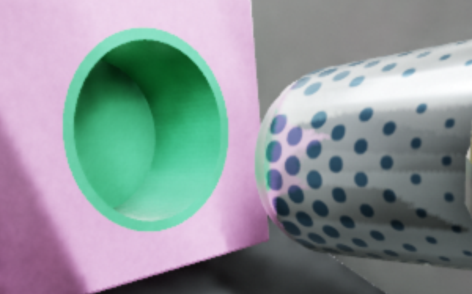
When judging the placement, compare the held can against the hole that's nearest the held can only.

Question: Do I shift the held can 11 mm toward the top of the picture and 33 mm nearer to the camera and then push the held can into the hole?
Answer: Yes. It's already straight, so go ahead.
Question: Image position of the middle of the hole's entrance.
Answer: (153,132)
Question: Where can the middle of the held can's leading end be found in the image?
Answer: (307,162)
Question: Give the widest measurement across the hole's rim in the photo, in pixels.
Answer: 181 px
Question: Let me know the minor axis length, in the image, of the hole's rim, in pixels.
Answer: 146 px
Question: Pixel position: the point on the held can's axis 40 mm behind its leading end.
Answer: (434,158)
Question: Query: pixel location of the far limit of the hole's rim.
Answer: (221,131)
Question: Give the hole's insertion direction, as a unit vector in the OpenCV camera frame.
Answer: [-0.57, -0.10, 0.81]
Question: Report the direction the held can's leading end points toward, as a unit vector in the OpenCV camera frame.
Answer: [-0.58, -0.07, 0.81]
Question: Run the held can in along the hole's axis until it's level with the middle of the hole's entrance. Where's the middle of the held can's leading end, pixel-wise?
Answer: (232,163)
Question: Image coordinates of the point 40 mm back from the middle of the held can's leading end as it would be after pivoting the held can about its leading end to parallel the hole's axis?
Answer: (434,162)
